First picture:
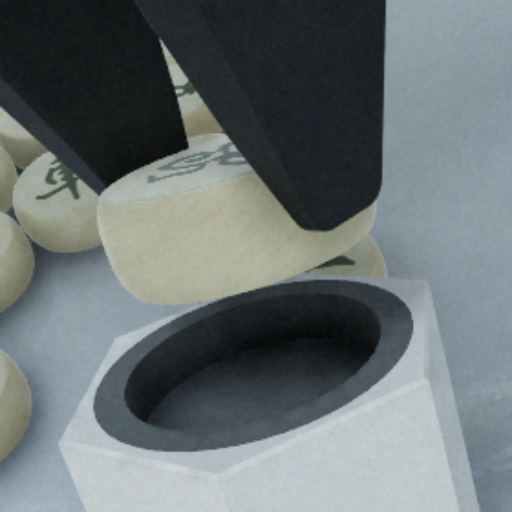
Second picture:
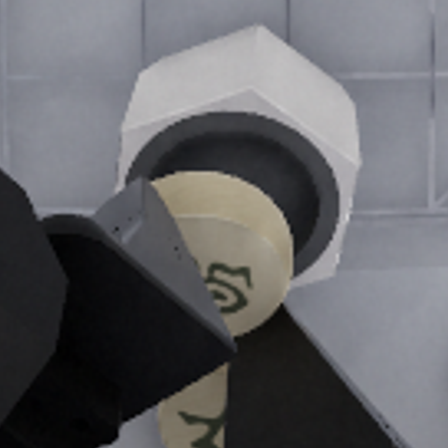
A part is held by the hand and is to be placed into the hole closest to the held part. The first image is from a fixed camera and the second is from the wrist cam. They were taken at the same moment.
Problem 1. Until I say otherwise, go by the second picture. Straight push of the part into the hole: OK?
Not yet. Swing the part's back end 2° left and 6° toward the camera, pivoting on its leading end. Move the part 5 mm right and 2 mm away from the camera. Then push it straight in.
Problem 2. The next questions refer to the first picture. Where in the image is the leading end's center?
(252, 252)
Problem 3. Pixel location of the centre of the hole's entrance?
(251, 355)
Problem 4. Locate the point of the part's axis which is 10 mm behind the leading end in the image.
(230, 182)
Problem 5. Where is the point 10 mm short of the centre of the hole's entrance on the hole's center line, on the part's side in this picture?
(232, 294)
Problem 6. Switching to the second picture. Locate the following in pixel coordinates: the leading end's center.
(202, 237)
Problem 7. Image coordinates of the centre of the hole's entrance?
(230, 207)
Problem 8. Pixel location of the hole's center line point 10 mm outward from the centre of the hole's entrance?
(227, 232)
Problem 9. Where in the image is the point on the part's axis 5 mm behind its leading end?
(200, 253)
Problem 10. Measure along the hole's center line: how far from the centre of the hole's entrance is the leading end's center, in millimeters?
16 mm
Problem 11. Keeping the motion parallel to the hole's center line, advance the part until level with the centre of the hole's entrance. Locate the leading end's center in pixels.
(209, 195)
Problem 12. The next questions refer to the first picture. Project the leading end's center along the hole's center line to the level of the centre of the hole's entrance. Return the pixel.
(283, 356)
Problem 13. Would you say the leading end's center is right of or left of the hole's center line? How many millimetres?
Right, 4 mm
